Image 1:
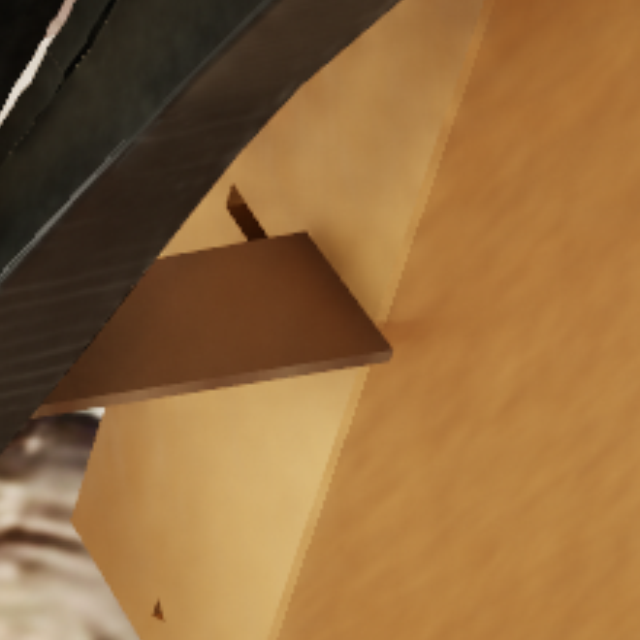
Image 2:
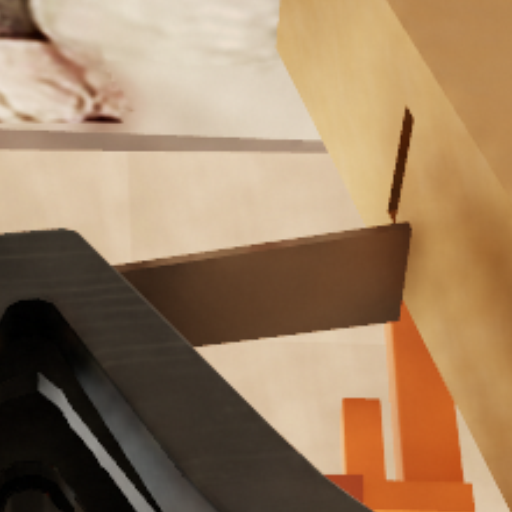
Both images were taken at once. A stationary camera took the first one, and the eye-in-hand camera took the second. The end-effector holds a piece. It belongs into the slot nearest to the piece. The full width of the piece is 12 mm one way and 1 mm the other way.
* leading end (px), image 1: (348, 295)
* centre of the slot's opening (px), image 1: (271, 259)
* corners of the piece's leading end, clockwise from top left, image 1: (306, 230), (393, 349), (390, 361), (303, 242)
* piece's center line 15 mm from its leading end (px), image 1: (142, 333)
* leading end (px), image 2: (404, 272)
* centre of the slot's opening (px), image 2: (400, 166)
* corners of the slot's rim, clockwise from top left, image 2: (405, 104), (414, 118), (394, 226), (387, 211)
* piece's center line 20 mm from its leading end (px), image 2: (199, 303)
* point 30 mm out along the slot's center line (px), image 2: (85, 209)
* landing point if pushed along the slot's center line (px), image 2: (405, 272)
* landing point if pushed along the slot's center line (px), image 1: (350, 295)
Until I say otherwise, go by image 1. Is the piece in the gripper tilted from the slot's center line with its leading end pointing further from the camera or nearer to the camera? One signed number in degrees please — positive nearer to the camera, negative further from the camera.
+0.2
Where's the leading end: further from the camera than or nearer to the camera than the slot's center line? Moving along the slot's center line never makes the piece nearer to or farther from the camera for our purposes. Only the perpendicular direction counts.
nearer
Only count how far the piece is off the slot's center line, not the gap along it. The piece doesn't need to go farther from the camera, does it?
Yes, it does.
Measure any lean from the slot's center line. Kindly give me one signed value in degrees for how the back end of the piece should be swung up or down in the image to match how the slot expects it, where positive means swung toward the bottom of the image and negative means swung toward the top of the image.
-1.7°
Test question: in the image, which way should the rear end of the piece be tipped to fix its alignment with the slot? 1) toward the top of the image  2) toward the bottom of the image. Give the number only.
1
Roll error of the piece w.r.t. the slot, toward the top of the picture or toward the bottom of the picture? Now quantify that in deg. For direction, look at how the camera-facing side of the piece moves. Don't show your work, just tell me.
up, 2.1°
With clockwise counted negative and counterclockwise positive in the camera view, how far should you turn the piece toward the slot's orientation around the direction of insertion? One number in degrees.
-2.1°
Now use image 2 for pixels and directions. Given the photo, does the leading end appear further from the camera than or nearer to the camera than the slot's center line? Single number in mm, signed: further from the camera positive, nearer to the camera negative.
+2.7
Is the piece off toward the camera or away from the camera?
away from the camera
